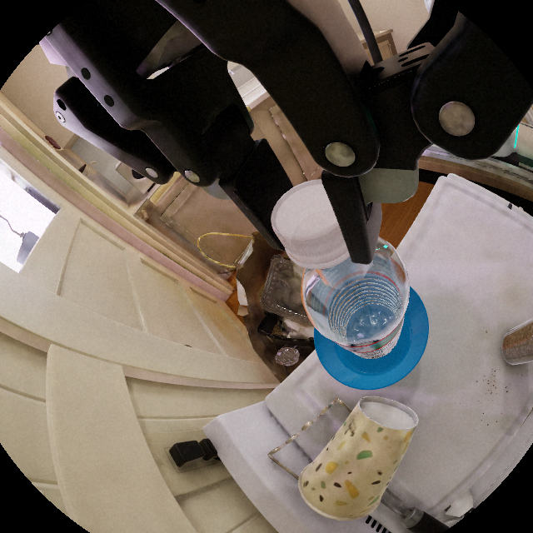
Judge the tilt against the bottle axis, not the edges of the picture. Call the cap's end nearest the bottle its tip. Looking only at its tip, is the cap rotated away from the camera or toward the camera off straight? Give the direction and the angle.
Toward the camera, 2.9°

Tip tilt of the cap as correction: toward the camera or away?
As correction, the tip should be tilted 2.9° away from the camera.

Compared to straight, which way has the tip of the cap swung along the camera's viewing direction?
Toward the camera

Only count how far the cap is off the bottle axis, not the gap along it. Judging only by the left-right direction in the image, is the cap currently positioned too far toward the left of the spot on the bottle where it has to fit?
Yes

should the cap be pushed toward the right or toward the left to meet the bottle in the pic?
toward the right

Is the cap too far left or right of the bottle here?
left

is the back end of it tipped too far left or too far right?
right

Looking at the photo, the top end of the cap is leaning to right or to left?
right

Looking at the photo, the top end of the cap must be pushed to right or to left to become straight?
left
